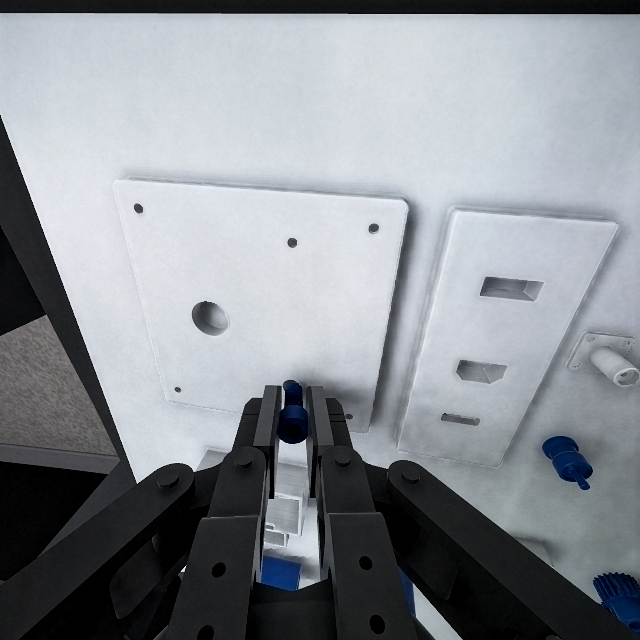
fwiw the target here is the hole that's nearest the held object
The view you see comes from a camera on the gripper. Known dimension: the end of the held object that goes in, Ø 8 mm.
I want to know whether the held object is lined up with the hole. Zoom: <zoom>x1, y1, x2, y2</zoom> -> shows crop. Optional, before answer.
<zoom>230, 340, 340, 450</zoom>
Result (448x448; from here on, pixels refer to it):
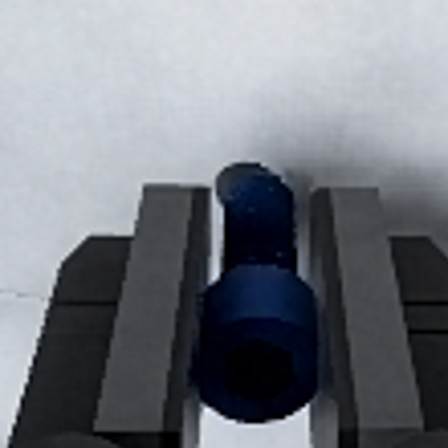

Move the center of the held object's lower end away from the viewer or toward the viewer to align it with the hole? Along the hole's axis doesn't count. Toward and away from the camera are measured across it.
Away

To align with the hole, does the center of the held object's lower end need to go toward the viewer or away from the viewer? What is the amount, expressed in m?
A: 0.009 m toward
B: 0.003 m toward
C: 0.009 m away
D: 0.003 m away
D

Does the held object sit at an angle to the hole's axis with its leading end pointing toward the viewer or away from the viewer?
Away

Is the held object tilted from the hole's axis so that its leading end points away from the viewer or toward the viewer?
Away

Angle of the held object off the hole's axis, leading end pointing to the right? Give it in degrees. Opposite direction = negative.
-10

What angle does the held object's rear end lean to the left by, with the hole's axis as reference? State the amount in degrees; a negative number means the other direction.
-10
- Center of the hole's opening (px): (251, 193)
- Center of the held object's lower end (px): (260, 202)
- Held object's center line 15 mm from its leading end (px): (259, 283)
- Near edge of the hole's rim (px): (261, 166)
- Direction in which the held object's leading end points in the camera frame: [-0.08, -0.34, 0.94]
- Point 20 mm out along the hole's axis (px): (205, 318)
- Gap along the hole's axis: 0.004 m
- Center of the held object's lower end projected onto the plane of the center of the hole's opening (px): (268, 179)
